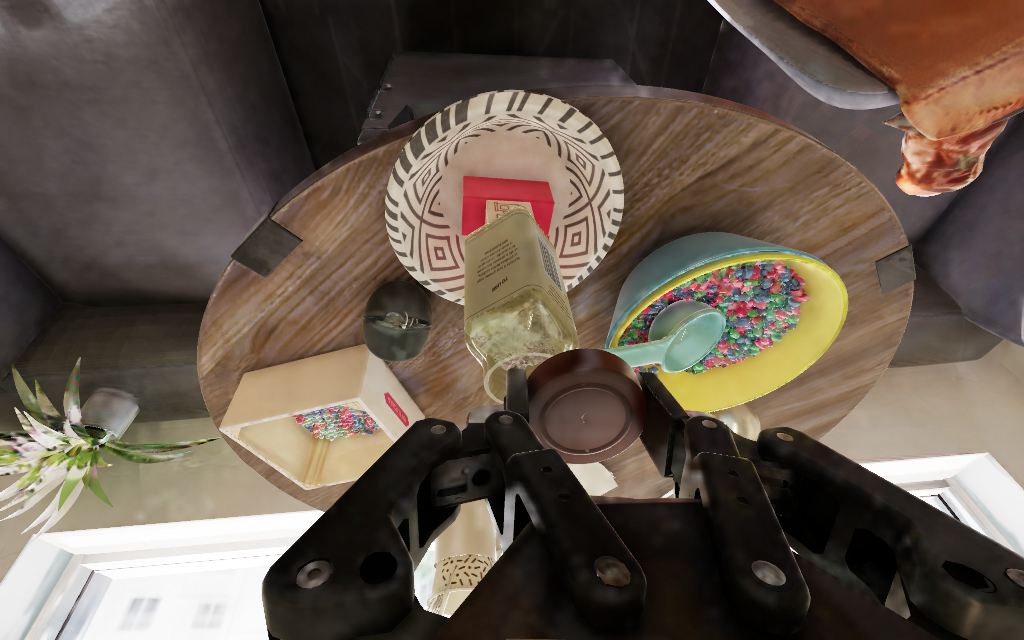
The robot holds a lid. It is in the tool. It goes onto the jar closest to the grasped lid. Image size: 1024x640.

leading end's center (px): (580, 397)
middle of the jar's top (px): (528, 382)
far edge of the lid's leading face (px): (585, 440)
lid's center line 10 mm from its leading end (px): (584, 416)
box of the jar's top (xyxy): [484, 352, 572, 407]
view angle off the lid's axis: 41.2°
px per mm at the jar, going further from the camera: 1.4
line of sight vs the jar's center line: 53.0°
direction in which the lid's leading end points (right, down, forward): [-0.01, -0.50, 0.87]
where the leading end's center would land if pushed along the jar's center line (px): (571, 358)
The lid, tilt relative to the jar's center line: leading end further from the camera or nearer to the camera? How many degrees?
further, 14.9°
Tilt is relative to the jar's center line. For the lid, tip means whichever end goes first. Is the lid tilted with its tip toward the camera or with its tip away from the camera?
It's tilted 14.9° with its tip away from the camera.
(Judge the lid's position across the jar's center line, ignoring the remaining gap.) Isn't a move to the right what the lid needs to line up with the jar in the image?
No
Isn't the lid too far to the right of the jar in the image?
Yes
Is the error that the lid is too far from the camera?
No
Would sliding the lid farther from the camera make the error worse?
No
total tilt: 14.9°
